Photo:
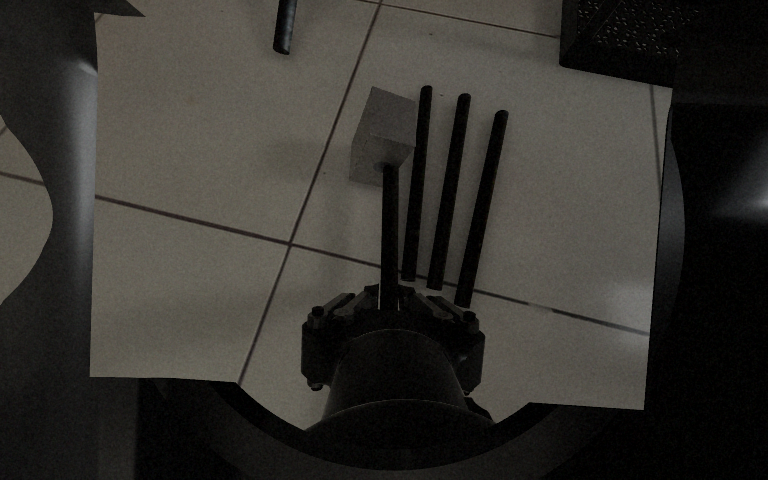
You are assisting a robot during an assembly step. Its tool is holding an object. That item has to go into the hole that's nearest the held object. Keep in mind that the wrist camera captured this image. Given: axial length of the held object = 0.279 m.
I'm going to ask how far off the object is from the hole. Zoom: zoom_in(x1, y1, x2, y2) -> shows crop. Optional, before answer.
zoom_in(330, 140, 430, 240)
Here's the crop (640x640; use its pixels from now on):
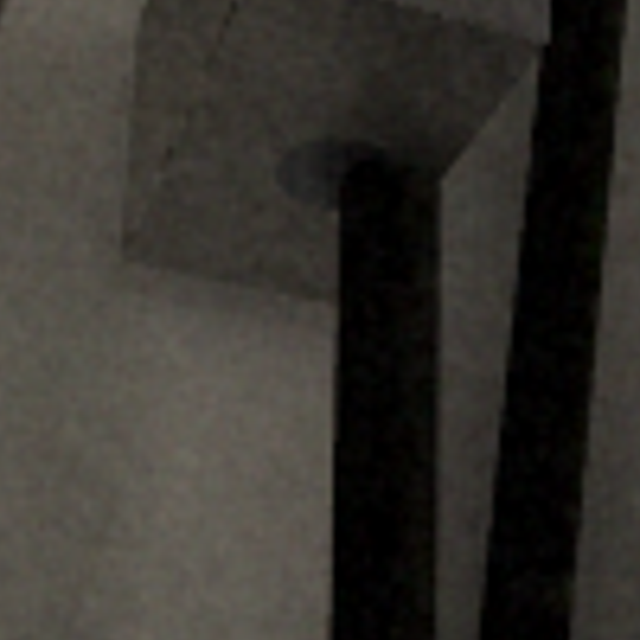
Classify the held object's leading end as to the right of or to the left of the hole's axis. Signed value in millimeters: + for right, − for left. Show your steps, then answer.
Leading end at [391, 185], hole at [338, 174]
Gap along the axis ≈ 2.1 mm
Pushed straight in, it lands at [391, 175]
Its miss has a component of 52.5 px right
Scale that way ≈ 5.62 px/mm
Offset = 52.5 / 5.62 = 9.3 mm
Answer: 9.3
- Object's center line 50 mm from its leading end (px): [387, 446]
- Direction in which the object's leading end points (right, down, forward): [0.02, -0.96, 0.27]
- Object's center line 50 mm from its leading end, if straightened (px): [385, 445]
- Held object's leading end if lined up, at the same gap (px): [338, 184]
